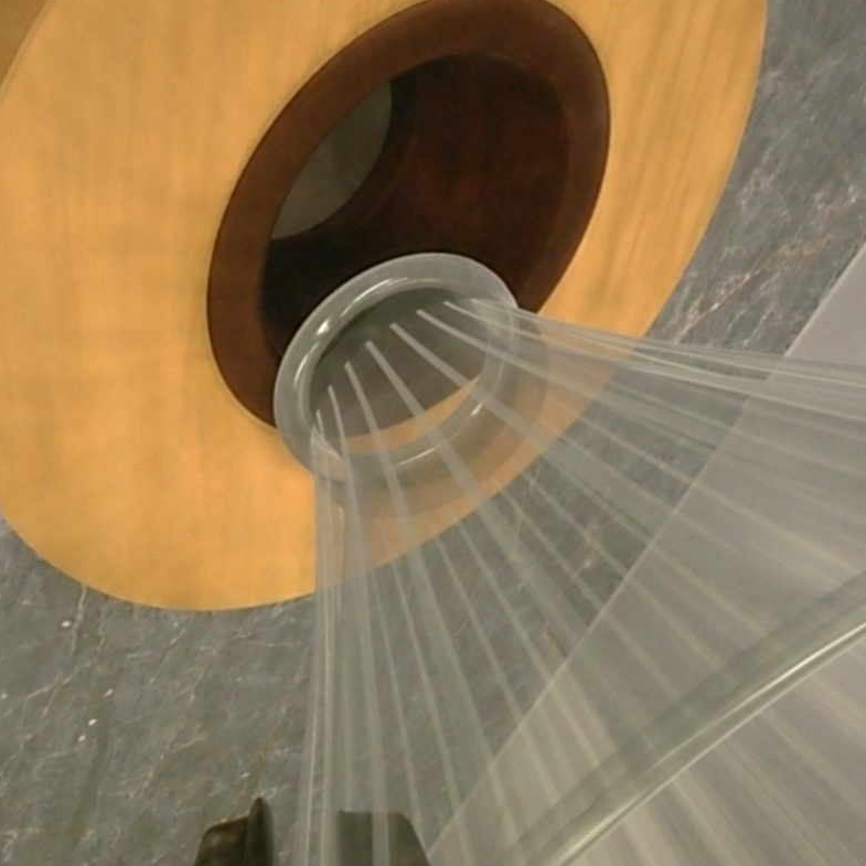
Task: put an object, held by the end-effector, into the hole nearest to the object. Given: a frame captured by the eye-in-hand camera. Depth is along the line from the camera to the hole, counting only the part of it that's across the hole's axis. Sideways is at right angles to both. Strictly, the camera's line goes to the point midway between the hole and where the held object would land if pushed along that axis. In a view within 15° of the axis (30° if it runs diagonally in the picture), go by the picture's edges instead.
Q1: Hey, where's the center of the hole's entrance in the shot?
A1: (426, 234)
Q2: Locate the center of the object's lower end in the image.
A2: (396, 367)
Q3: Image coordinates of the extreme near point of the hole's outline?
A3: (326, 140)
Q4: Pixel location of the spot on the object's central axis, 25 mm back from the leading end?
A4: (499, 495)
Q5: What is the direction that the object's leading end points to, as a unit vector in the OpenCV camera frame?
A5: [-0.39, -0.51, 0.77]
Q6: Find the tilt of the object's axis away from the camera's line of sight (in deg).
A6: 45.2
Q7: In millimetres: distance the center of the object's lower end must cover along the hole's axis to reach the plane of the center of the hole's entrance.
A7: 5.3 mm
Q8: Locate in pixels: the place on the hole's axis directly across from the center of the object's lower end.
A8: (453, 254)
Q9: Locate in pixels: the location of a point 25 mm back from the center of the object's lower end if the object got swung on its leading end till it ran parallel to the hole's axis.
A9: (531, 490)
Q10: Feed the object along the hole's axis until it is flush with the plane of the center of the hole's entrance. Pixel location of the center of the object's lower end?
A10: (371, 345)
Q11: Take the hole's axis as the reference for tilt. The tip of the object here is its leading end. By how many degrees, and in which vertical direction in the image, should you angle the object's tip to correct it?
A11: 5.7° down
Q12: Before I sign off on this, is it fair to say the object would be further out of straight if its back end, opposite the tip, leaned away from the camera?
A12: No
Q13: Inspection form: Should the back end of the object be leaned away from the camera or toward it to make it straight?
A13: The back end should be leaned 9.1° away from the camera.
